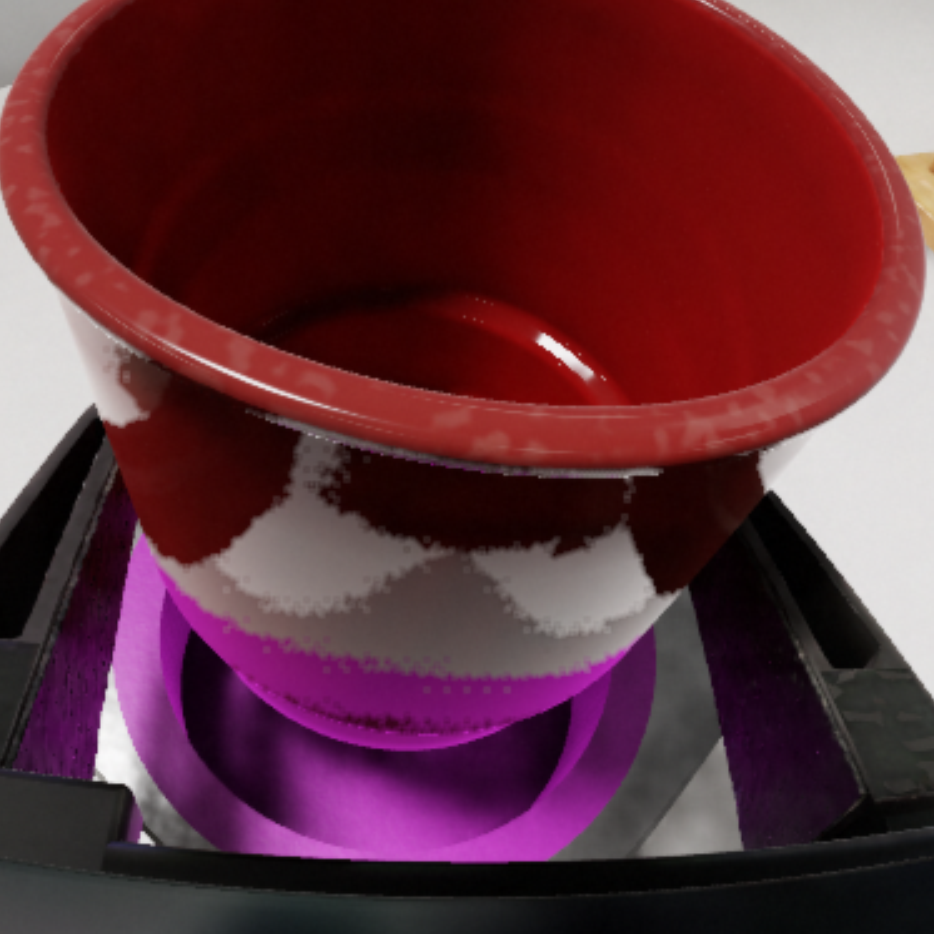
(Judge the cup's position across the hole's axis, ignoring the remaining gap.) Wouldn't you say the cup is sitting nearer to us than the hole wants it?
No

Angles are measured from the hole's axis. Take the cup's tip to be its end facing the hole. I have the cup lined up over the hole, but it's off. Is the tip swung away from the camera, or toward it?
Away from the camera.

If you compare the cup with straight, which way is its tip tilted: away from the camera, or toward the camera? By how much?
Away from the camera, 2.1 degrees

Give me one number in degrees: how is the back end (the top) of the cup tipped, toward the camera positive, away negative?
+2.1°
